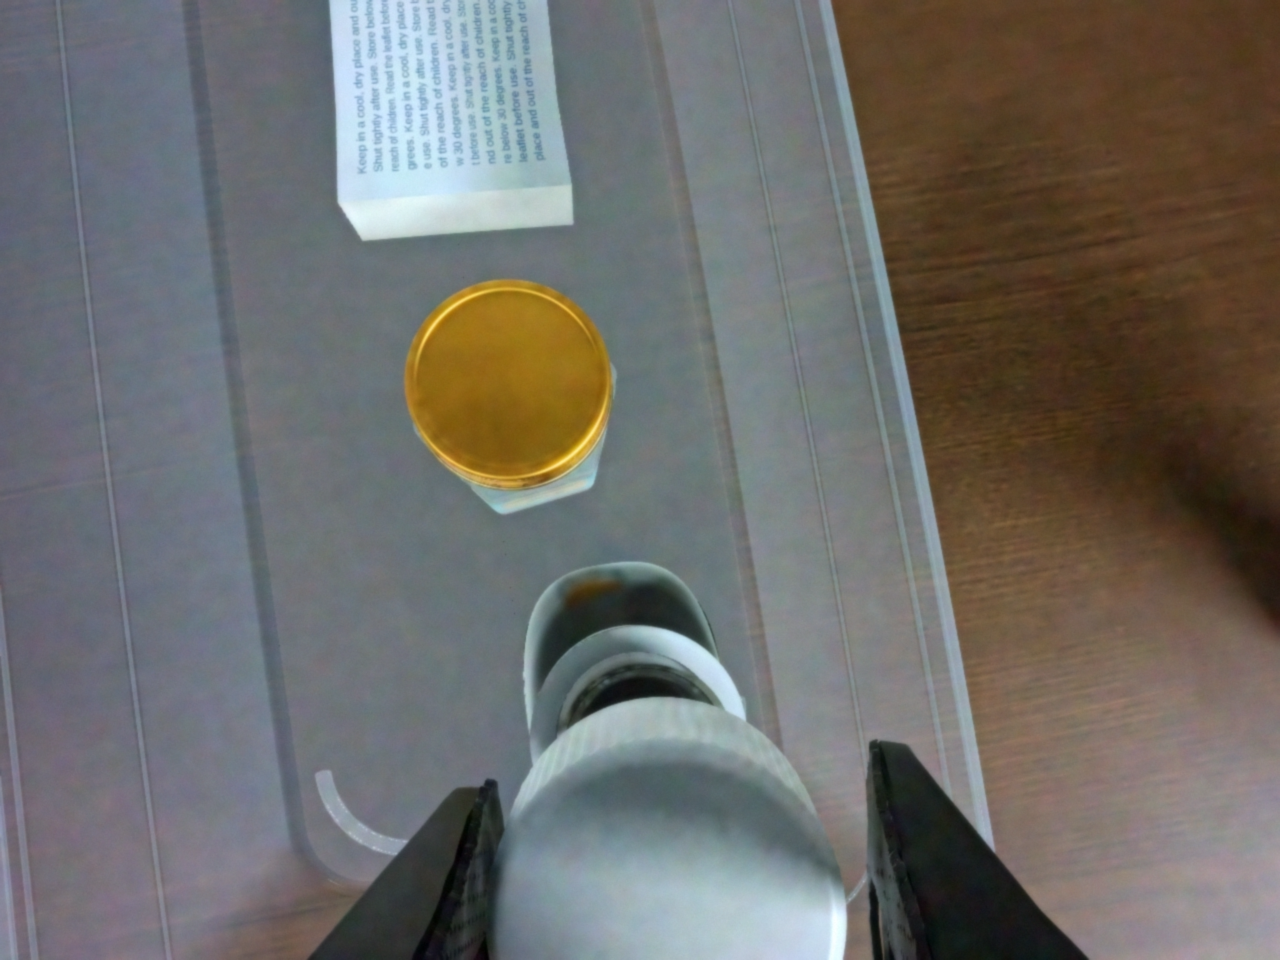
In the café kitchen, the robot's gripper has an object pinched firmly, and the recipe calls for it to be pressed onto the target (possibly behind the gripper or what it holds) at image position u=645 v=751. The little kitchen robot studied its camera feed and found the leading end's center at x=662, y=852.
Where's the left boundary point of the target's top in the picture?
x=554, y=752

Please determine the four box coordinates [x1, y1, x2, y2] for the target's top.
[555, 660, 735, 844]

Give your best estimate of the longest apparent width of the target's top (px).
187

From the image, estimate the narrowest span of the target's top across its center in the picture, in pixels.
178

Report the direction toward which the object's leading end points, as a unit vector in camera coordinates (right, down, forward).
[0.01, 0.01, 1.00]

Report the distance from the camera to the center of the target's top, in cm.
12.7 cm

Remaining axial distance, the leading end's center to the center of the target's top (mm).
Unclear when looking along the axis: roughly 17 to 31 mm. A look from the side would settle it.

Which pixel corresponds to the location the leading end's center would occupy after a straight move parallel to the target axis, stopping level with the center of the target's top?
x=645, y=801

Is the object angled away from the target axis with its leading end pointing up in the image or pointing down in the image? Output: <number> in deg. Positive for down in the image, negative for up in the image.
-7

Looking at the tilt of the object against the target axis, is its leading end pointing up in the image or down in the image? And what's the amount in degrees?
7° up

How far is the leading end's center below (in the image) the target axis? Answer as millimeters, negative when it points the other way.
5.9

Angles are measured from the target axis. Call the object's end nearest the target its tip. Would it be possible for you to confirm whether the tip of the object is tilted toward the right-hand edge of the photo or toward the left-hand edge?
It is tilted toward the right-hand edge.

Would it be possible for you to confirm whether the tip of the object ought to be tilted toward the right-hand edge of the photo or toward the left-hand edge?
It ought to be tilted toward the left-hand edge.
